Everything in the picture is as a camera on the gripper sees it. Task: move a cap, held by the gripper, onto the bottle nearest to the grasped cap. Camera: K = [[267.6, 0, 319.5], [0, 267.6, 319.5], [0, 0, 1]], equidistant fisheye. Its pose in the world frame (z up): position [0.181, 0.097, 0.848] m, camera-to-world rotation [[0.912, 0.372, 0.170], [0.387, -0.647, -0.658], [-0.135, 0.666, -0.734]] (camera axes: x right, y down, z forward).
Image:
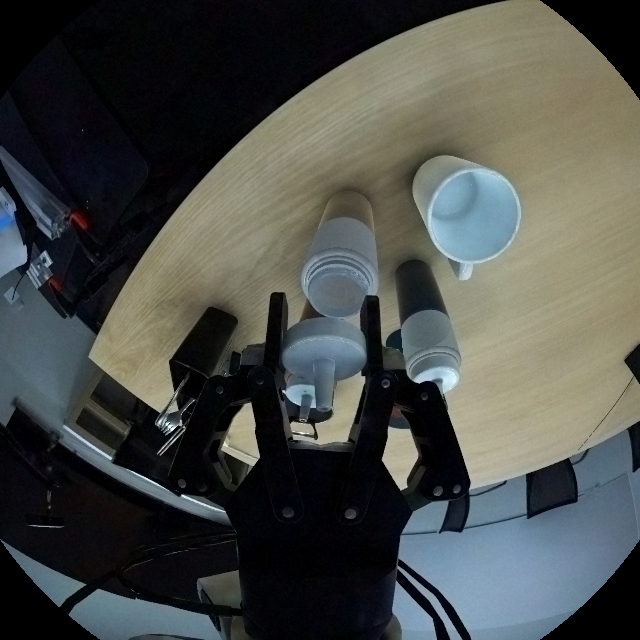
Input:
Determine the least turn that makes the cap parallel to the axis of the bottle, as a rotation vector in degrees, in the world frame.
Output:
[-3, -9, 0]

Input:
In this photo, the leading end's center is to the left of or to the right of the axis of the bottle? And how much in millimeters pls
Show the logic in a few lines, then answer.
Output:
Leading end at (324, 344), bottle at (337, 297)
Gap along the axis ≈ 35.1 mm
Pushed straight on, it lands at (331, 299)
Its miss has a component of 5.3 px to the left
Scale that way ≈ 1.74 px/mm
Offset = 5.3 / 1.74 = 3.0 mm
Final answer: left, 3.0 mm

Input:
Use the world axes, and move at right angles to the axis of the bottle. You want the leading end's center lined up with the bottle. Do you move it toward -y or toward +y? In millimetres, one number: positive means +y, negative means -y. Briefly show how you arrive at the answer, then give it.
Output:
Move to the right ≈ 3.0 mm, along [0.95, 0.31, 0.00]
Move away from the viewer ≈ -2.5 mm, along [0.31, -0.95, 0.00]
y: 3.0 × 0.31 + -2.5 × -0.95 = 3.3 mm
Final answer: 3.3

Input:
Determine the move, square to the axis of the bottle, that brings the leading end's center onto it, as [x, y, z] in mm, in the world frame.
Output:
[2.1, 3.3, 0.0]

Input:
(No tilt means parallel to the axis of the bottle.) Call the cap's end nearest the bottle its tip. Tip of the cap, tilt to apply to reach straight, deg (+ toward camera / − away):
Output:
-6°

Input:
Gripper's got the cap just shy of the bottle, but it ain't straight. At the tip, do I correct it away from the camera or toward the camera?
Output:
Away

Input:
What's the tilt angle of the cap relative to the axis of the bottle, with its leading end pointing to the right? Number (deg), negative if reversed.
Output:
-7

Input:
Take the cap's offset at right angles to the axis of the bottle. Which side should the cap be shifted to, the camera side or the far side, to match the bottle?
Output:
The camera side, 2.5 mm.

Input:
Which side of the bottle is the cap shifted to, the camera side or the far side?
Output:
The far side, 2.5 mm.

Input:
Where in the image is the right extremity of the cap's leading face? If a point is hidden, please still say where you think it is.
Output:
(364, 346)

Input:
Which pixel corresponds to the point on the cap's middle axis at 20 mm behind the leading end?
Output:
(323, 381)

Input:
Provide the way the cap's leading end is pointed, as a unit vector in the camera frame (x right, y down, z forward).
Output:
[0.01, -0.75, 0.66]
